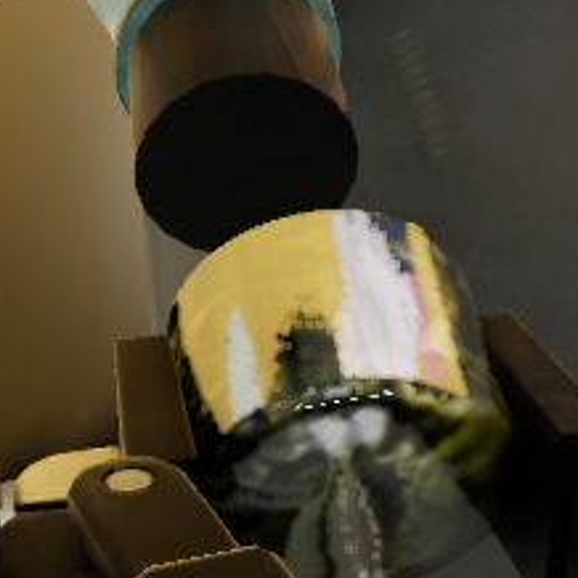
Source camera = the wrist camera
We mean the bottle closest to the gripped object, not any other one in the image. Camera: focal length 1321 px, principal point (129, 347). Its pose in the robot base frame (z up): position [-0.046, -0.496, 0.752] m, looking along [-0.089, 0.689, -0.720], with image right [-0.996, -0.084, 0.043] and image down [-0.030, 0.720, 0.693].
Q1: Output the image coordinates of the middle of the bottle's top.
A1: (246, 170)

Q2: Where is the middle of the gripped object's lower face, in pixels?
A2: (317, 322)

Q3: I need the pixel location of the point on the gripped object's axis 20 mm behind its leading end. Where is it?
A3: (340, 441)

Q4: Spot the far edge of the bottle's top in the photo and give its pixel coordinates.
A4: (264, 254)

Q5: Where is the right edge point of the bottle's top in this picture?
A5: (359, 146)

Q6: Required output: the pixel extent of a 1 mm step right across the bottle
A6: 6.7

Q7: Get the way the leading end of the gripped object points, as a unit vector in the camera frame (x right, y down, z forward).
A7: [-0.04, -0.72, 0.69]

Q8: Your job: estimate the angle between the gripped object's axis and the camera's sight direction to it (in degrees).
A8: 46 degrees

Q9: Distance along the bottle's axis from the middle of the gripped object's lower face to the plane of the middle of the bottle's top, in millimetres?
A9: 35.2 mm

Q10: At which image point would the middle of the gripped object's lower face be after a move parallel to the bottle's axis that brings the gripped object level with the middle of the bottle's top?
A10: (282, 161)

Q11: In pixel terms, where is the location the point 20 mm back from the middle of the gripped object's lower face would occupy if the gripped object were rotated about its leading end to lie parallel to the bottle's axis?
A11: (341, 437)

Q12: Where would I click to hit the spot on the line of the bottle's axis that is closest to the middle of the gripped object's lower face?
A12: (275, 331)

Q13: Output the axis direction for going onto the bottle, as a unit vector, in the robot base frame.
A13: [0.00, 0.00, -1.00]

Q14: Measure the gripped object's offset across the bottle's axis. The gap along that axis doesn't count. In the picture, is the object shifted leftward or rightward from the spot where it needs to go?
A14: It's shifted rightward.

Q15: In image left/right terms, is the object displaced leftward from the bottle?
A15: No

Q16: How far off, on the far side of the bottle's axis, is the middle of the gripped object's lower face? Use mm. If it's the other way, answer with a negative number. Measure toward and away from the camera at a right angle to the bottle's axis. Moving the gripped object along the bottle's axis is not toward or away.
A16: -0.2

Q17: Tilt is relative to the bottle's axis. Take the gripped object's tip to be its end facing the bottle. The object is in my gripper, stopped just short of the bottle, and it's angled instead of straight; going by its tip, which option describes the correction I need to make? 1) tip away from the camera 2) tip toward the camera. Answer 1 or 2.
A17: 1

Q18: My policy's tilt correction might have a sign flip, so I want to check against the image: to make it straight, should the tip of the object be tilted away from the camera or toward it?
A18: The tip should be tilted away from the camera.

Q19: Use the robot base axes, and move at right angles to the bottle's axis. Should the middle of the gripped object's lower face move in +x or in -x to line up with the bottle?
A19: +x

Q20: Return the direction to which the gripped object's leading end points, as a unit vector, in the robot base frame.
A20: [0.00, -0.04, -1.00]
